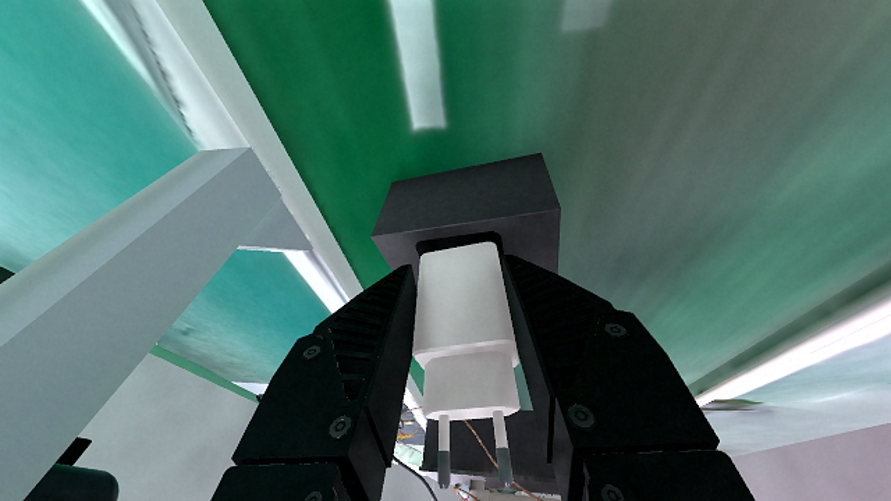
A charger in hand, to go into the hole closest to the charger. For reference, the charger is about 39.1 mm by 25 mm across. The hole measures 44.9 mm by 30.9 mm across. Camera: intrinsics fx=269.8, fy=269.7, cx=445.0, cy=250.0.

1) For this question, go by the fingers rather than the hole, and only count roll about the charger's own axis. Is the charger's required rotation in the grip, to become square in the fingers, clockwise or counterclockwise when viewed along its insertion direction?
Clockwise
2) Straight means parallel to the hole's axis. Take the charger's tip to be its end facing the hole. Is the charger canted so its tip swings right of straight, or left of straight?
Left
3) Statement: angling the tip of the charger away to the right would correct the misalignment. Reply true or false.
true
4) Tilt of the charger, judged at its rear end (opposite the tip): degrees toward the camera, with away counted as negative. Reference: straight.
2°
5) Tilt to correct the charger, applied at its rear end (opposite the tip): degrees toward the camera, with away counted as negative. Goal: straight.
-2°
